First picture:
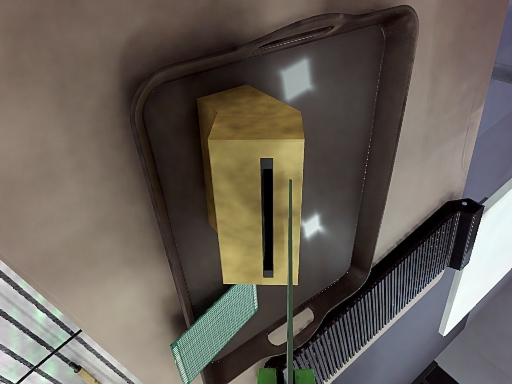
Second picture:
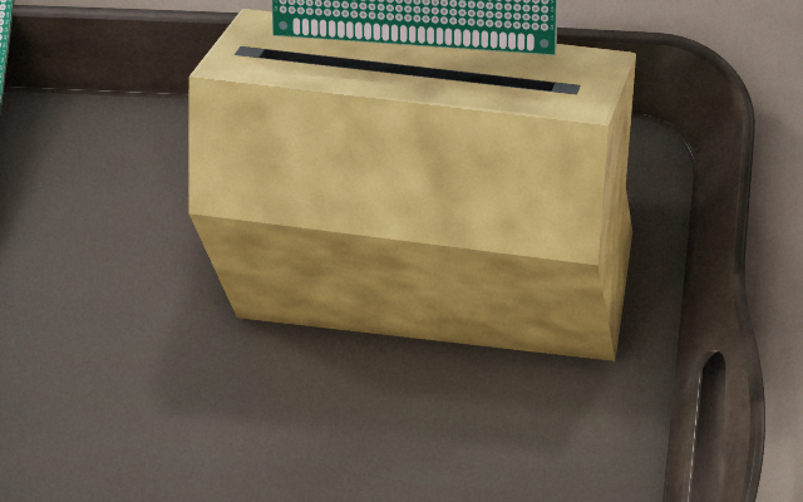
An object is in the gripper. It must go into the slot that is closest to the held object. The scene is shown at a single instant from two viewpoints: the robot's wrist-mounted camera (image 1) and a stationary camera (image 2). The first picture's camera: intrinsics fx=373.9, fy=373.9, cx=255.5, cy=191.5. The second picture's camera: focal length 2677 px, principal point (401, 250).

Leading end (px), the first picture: (289, 232)
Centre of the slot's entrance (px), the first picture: (267, 224)
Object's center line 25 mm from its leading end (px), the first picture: (289, 262)
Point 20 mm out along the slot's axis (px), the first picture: (266, 244)
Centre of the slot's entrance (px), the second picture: (406, 70)
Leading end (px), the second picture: (413, 44)
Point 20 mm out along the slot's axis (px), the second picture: (408, 4)
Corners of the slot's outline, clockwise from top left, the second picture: (264, 49), (555, 82), (551, 91), (258, 57)
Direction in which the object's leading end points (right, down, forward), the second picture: [0.00, 0.91, 0.40]
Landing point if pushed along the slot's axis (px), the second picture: (411, 89)
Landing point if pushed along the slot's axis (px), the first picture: (289, 219)
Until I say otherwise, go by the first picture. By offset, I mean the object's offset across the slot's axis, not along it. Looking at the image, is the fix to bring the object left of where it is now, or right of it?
The fix is to bring it left.
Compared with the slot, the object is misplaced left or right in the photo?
Right
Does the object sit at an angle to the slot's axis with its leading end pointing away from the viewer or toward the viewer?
Toward
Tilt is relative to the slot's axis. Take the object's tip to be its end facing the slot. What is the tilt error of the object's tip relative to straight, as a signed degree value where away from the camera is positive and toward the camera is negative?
-2°
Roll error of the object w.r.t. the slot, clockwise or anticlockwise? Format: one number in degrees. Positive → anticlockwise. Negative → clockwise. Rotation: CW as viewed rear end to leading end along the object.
0
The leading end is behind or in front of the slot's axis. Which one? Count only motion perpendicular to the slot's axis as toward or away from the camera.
In front
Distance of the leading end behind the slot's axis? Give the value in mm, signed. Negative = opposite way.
-4.5
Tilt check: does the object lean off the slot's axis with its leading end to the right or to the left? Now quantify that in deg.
1° right
